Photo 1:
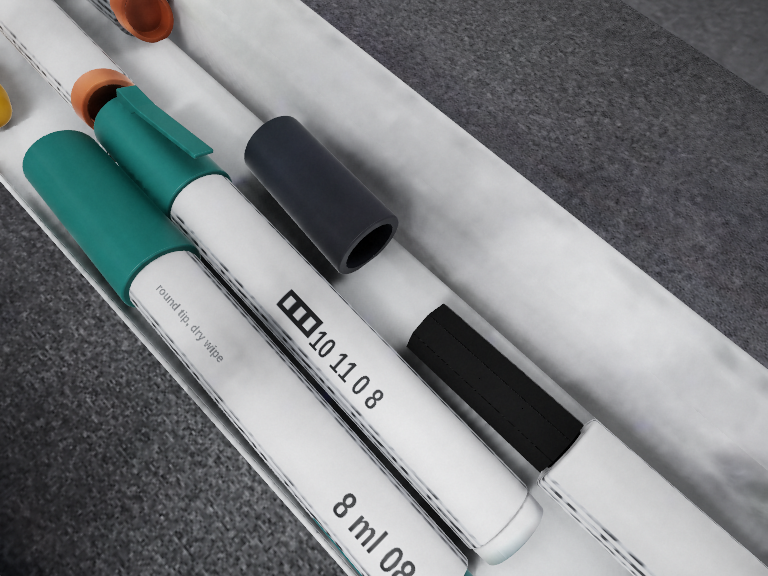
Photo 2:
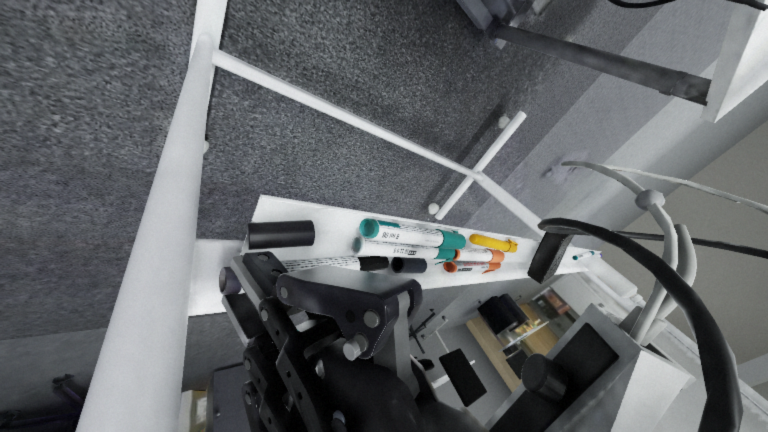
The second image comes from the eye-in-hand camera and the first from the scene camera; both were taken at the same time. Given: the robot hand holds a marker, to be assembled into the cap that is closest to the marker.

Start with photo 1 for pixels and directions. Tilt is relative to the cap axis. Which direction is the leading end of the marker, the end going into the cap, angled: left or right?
left
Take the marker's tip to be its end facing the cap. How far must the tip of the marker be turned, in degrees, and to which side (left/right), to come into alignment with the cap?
5 degrees, right
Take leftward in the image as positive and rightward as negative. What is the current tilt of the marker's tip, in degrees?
5°
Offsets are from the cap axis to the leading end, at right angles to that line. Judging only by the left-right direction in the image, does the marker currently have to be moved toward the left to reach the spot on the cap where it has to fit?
No
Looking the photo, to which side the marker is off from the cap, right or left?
Left
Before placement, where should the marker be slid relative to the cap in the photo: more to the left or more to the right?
It should be slid more to the right.
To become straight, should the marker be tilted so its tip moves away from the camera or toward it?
It should be tilted so its tip moves toward the camera.
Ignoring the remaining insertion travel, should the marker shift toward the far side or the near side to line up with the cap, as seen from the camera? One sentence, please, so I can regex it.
It should shift toward the far side.
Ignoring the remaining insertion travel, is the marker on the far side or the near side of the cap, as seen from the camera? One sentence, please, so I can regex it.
It is on the near side.
